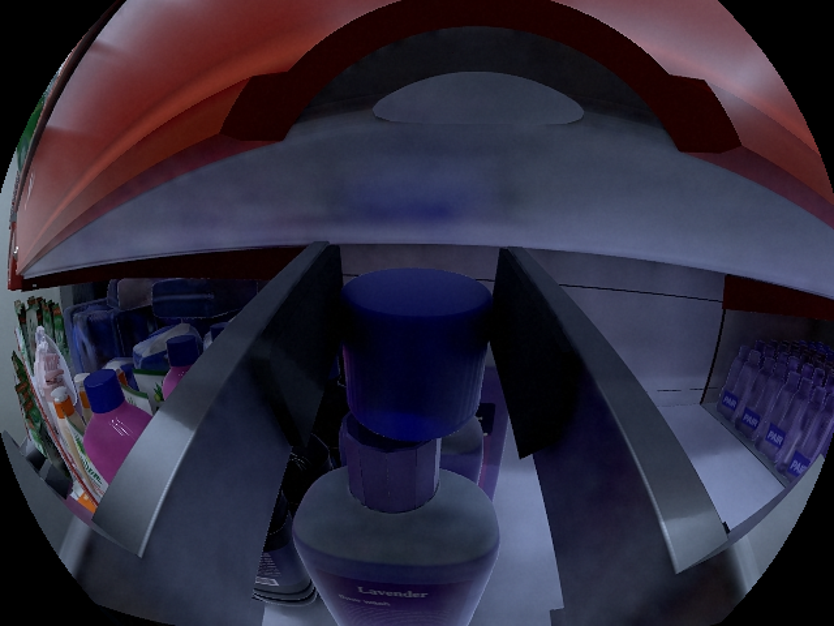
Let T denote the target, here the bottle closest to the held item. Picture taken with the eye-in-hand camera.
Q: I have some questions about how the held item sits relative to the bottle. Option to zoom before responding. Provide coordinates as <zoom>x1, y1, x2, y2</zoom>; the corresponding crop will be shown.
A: <zoom>210, 250, 520, 560</zoom>
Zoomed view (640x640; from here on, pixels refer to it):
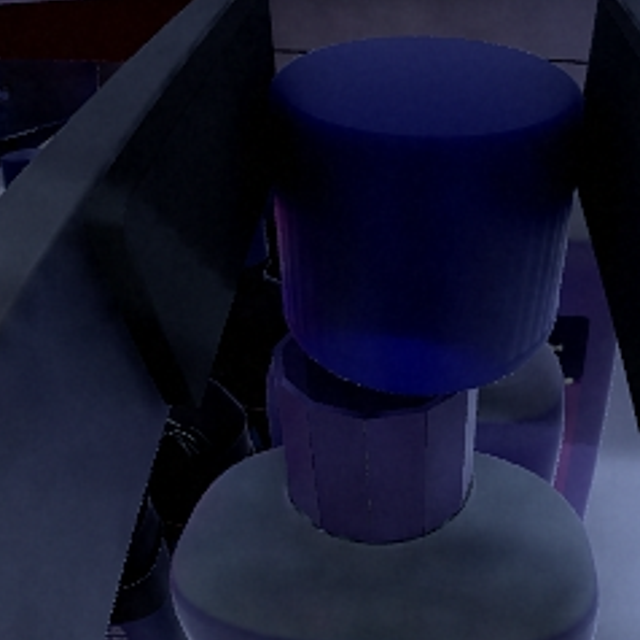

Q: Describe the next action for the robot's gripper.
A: Tilt the held item's rear end 11° away from the camera, pivoting on its bottom. Move the held item 7.1 mm left and 4.7 mm away from the camera. Then slide it straight on.
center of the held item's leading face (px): (420, 294)
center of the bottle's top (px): (373, 354)
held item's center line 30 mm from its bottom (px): (426, 97)
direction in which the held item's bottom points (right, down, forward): [-0.03, 0.92, 0.40]
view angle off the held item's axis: 51°
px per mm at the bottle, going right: 6.3
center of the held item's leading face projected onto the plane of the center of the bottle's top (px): (419, 371)
